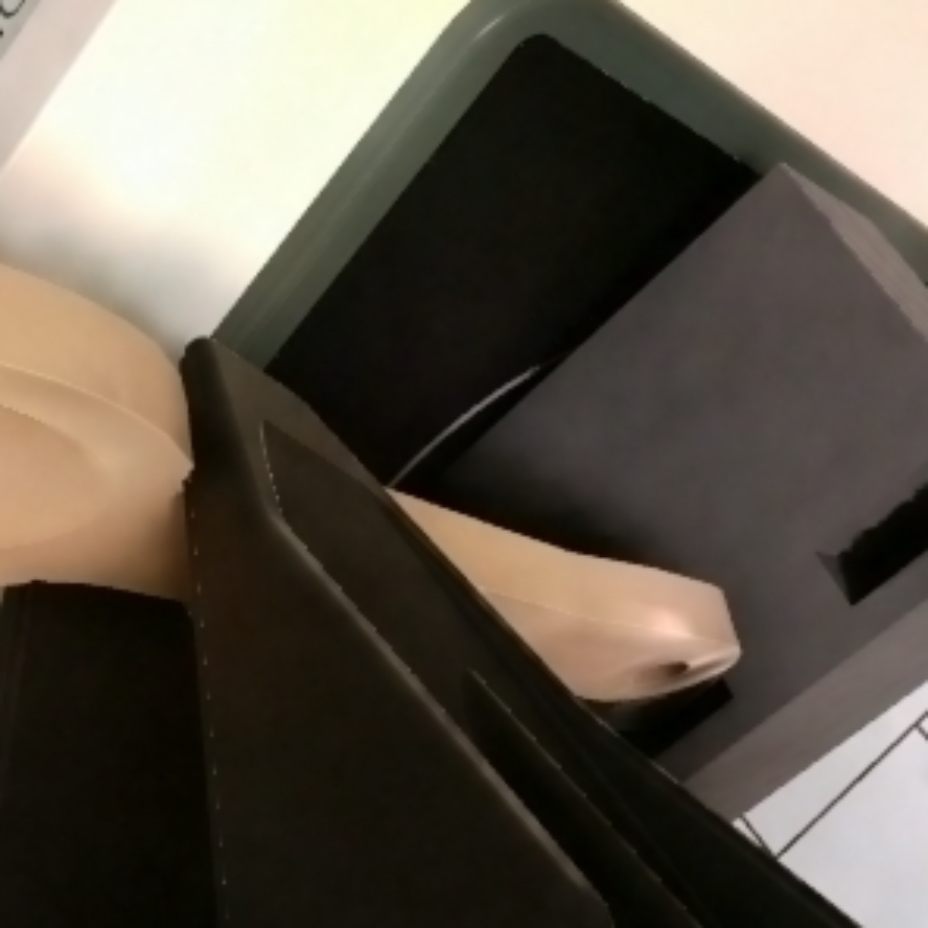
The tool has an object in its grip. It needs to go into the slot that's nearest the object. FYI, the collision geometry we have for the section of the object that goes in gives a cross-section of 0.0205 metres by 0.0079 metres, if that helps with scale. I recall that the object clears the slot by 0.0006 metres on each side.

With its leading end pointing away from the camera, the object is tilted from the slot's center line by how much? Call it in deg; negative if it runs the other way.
1
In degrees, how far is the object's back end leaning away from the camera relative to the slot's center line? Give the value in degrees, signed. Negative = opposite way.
-1
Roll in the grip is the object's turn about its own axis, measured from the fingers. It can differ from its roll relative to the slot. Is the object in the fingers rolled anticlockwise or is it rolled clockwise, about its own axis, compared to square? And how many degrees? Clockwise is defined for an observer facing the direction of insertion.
Clockwise, 15°
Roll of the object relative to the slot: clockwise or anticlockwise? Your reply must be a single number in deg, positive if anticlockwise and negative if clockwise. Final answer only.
-15
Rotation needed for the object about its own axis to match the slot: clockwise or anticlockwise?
Anticlockwise
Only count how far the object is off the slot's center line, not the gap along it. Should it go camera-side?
No.
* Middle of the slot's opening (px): [658, 713]
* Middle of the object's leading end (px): [689, 653]
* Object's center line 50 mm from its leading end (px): [469, 590]
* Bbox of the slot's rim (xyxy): [586, 640, 734, 786]
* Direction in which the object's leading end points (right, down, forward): [0.60, 0.28, 0.75]
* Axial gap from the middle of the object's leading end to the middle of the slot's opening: 8 mm
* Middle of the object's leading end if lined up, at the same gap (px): [626, 712]
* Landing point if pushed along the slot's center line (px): [719, 657]
